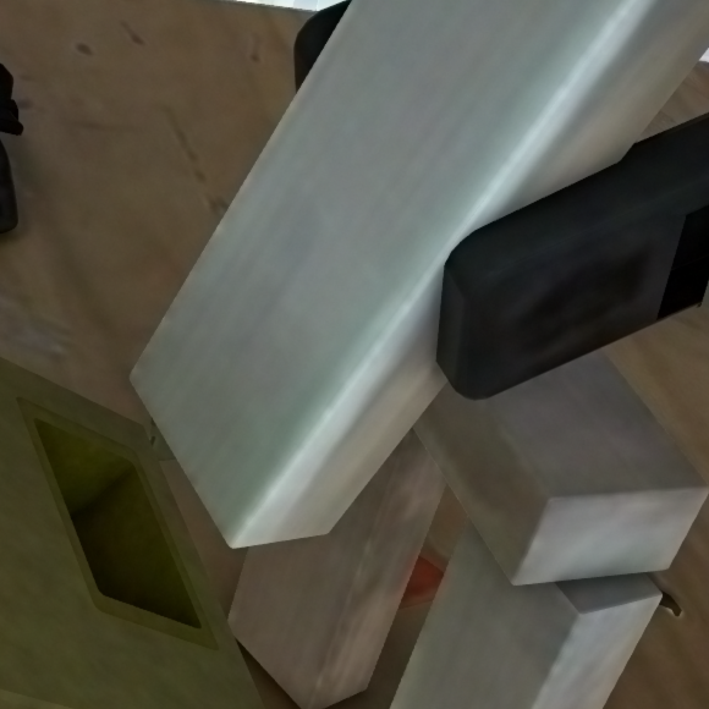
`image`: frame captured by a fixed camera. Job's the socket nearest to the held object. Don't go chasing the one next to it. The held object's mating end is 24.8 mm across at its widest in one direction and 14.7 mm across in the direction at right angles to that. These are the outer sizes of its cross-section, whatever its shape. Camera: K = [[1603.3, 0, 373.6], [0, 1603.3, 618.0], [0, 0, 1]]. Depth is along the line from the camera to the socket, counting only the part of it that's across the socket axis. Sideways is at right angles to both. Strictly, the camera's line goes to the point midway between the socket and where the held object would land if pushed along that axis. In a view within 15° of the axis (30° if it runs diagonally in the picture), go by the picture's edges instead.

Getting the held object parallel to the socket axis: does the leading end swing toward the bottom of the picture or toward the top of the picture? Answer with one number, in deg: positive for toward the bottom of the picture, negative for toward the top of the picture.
-11

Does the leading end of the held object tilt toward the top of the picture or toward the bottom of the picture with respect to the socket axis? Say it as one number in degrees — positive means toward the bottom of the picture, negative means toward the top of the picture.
11

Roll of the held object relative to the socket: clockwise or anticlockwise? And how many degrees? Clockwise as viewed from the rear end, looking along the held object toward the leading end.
12° anticlockwise

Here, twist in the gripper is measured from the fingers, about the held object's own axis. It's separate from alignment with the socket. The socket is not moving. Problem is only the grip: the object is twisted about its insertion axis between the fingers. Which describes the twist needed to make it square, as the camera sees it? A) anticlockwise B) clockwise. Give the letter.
B
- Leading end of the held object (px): x=227, y=457
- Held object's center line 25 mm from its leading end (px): x=335, y=298
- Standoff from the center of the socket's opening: 0.016 m
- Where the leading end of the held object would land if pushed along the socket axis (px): x=130, y=544

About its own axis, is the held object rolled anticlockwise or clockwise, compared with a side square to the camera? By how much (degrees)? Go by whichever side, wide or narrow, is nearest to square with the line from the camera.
36° clockwise

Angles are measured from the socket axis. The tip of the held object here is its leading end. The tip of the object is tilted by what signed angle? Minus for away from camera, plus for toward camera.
-18°
